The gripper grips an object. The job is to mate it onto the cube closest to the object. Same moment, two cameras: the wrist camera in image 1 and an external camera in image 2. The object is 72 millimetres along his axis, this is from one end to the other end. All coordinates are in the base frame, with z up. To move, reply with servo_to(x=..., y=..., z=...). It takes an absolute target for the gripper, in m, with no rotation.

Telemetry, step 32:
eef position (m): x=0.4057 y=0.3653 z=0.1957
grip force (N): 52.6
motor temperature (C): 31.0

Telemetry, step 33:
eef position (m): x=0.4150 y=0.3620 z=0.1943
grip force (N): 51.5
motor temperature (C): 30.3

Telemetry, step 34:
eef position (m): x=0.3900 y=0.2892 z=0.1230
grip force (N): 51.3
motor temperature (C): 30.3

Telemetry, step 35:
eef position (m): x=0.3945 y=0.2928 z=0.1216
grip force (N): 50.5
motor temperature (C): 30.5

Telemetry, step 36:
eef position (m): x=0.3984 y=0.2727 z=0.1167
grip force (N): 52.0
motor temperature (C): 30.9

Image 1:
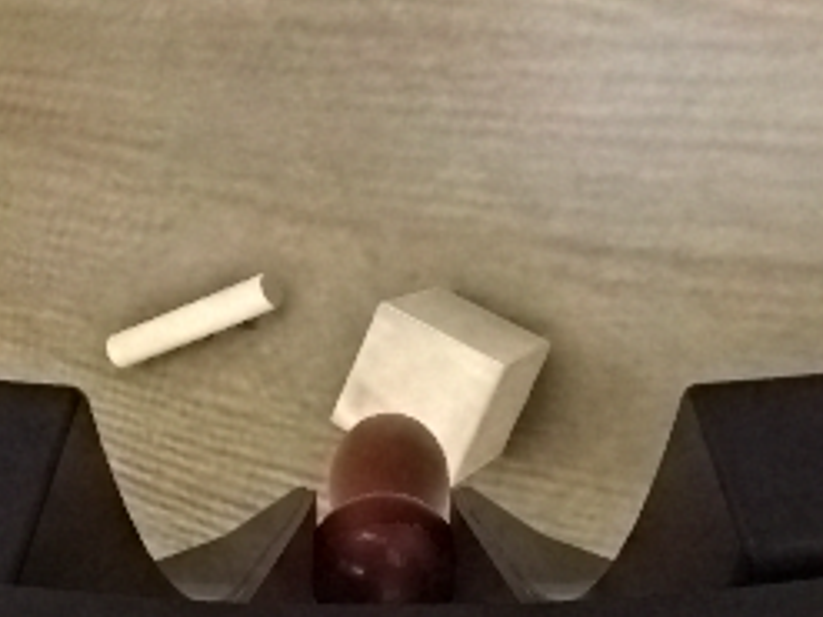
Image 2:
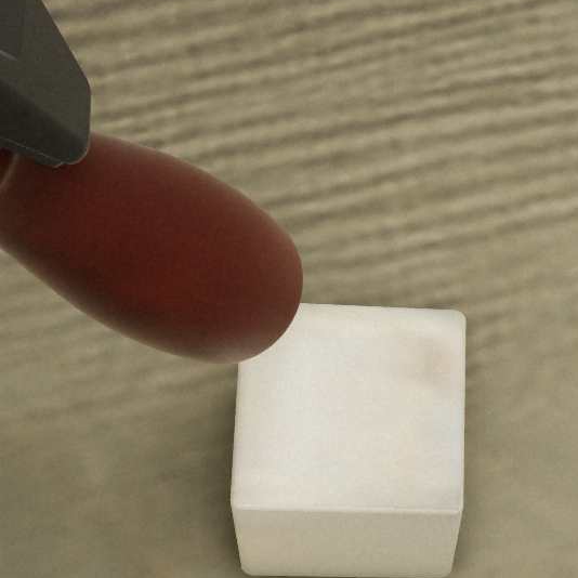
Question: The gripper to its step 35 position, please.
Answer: servo_to(x=0.3945, y=0.2928, z=0.1216)
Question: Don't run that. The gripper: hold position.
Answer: servo_to(x=0.3984, y=0.2727, z=0.1167)
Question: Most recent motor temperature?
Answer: 30.9 C
